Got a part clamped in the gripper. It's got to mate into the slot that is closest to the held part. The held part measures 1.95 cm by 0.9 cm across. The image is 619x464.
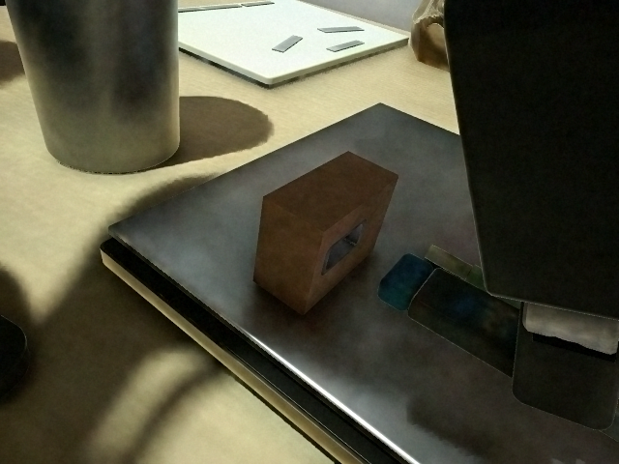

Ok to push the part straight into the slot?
Not yet. Turn the part 4.3 degrees clockwise, as seen from its back end. Then slide it straight in.
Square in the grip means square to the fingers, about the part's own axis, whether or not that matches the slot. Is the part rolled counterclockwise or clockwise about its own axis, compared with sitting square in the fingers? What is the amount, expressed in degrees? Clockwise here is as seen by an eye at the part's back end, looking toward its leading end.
Counterclockwise, 9.5 degrees
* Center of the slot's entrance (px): (344, 246)
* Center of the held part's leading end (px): (390, 272)
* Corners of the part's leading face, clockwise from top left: (406, 248), (400, 266), (373, 298), (378, 279)
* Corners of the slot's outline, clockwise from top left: (331, 248), (363, 222), (356, 244), (324, 271)
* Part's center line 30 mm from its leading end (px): (479, 322)
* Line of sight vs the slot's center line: 72.5 degrees
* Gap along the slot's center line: 17.8 mm
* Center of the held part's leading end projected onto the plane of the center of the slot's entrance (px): (345, 246)
